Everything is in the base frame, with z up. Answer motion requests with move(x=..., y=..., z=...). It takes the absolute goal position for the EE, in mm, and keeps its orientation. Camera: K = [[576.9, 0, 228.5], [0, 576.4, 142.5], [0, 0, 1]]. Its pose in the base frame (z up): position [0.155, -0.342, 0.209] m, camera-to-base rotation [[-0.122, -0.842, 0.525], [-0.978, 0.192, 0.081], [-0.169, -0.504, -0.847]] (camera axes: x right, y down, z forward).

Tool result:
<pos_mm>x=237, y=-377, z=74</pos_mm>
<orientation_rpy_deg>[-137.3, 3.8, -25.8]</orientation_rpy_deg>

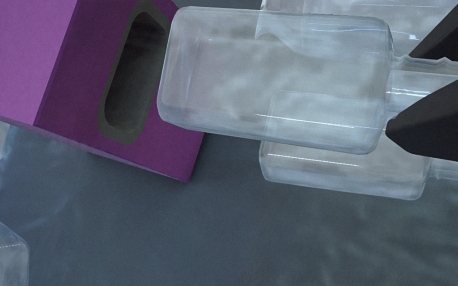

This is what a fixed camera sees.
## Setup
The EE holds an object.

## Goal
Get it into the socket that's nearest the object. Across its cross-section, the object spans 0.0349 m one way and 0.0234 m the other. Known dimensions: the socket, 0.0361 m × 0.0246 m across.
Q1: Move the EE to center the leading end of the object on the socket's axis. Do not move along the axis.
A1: move(x=234, y=-375, z=71)
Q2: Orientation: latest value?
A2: [-137.3, 3.8, -25.8]
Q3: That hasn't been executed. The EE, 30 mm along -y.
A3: move(x=237, y=-407, z=74)
